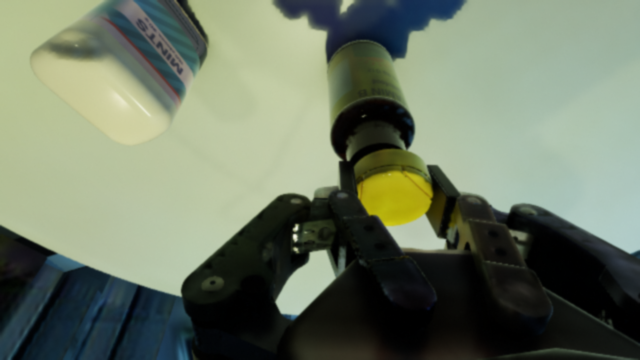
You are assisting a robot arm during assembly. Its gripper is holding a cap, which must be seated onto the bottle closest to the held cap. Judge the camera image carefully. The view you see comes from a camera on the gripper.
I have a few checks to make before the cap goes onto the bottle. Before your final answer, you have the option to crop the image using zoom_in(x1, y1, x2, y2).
zoom_in(340, 90, 470, 220)
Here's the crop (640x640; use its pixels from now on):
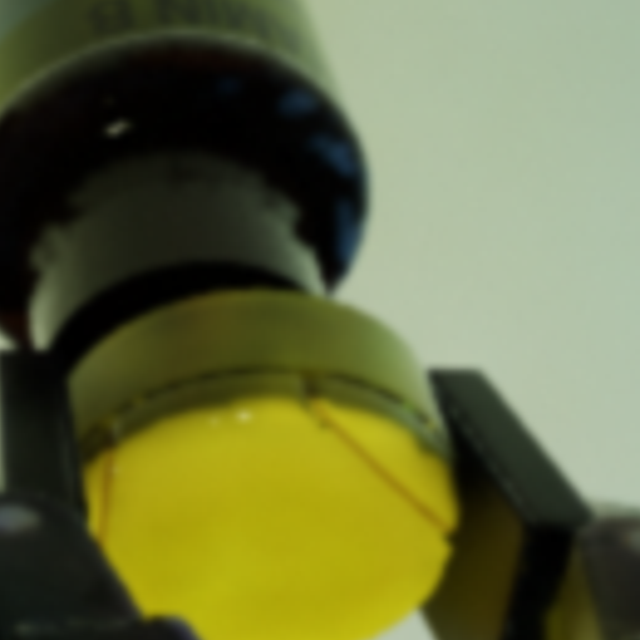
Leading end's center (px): (238, 433)
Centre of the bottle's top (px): (188, 376)
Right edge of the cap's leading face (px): (433, 402)
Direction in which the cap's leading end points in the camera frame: [0.05, -0.72, 0.69]
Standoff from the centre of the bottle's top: 7.2 mm
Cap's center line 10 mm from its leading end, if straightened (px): (254, 504)
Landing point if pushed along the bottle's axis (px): (228, 385)
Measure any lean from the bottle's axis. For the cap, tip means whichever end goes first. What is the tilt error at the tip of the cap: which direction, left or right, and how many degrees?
Right, 3.3°
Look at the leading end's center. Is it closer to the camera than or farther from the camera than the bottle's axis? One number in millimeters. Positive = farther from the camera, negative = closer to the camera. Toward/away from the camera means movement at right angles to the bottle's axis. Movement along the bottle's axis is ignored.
2.6
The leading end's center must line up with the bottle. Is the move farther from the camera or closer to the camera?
Closer
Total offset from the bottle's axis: 4.7 mm
